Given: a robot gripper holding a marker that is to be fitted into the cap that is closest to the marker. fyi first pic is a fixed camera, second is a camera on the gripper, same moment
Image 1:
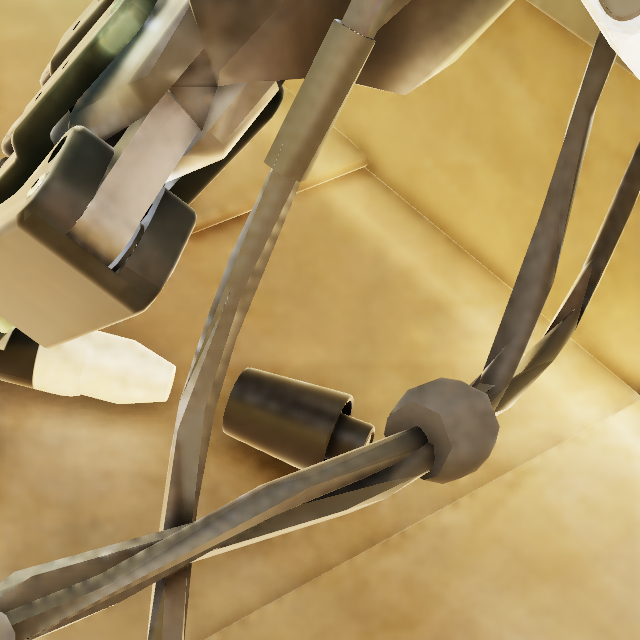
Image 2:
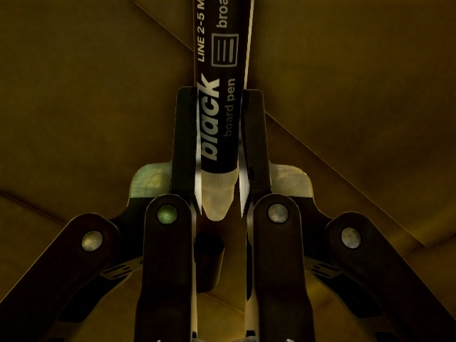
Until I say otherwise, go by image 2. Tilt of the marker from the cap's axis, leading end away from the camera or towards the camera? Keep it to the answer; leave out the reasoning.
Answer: away

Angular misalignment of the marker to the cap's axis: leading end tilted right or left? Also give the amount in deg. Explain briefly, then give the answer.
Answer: Leading end at x=215, y=214
50 mm back along its center line: x=219, y=110
If it were straight, that would be at x=243, y=111
The difference has a component of 23.1 px left
At about 2.77 px/mm, that's 23.1 / 2.77 = 8.3 mm
Its rear end leans asin(8.3 / 50) = 10° that way, so its leading end points right
Final answer: right, 10 degrees

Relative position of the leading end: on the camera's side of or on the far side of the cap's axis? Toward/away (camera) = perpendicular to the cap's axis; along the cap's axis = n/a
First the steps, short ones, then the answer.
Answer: Image 2: leading end at x=215, y=214, cap at x=208, y=243
Image 1: leading end at x=170, y=383, cap at x=237, y=400
Let g be the gap along the axis, d the offset away from image 2's camera, and s the offset to the right in image 2
s ≈ -0.3 mm
In image 2 it looks 12.9 mm out along the axis: 0.71 g + 0.7 d = 12.9
In image 1 it looks 15.0 mm out along the axis: 0.97 g - 0.18 d - 0.13 s = 15.0
Solving: g = 15.9 mm, d = 2.3 mm
Final answer: far side
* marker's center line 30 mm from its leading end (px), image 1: x=38, y=349
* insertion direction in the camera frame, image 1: [0.92, 0.33, -0.20]
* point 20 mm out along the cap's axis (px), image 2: x=217, y=210
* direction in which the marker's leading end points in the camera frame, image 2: [-0.05, 0.82, 0.57]
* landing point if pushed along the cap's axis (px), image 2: x=209, y=240
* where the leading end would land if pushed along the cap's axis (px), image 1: x=236, y=407
